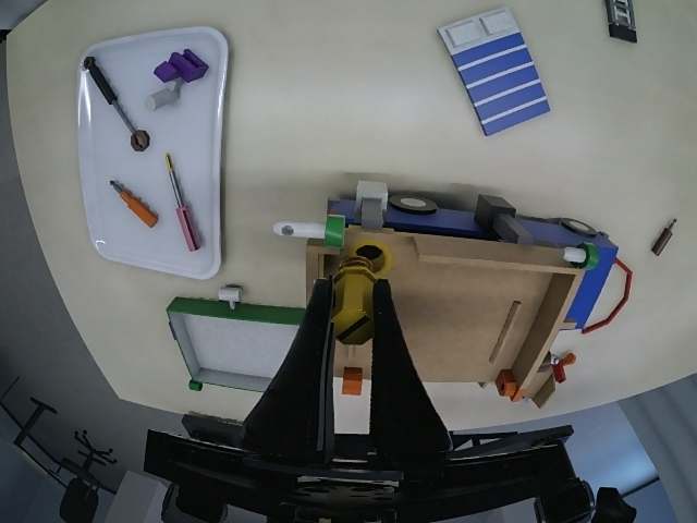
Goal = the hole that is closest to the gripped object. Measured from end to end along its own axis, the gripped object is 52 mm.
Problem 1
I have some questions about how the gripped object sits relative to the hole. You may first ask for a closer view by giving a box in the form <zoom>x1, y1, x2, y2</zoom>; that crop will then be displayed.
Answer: <zoom>280, 200, 420, 340</zoom>
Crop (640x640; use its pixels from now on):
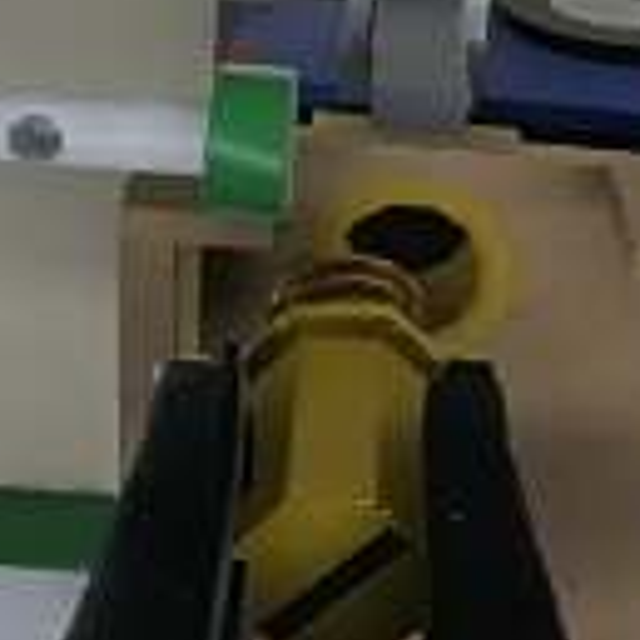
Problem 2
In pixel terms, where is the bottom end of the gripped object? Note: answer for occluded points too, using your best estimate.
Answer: (347, 303)
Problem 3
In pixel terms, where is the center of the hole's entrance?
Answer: (406, 276)
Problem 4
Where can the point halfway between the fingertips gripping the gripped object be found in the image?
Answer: (338, 407)
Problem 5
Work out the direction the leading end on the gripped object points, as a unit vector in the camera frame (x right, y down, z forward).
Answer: [0.05, -0.47, 0.88]
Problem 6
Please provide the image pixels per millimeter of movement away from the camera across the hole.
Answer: 6.8
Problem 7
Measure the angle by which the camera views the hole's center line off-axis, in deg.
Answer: 28.1 deg
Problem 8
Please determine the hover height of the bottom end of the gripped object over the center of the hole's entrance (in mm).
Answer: 14.6 mm
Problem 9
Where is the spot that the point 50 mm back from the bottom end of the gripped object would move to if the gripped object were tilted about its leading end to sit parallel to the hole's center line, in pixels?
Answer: (329, 572)
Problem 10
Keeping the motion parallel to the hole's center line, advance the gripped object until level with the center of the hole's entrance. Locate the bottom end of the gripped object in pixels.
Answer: (351, 248)
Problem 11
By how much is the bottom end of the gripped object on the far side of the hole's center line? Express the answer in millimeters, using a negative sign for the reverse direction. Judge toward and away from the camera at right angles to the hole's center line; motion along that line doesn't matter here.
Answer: -3.9
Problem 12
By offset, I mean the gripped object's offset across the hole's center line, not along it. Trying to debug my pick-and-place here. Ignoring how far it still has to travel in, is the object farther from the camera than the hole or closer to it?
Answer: Closer
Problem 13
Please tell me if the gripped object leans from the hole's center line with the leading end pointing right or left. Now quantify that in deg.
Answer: left, 0.3 deg
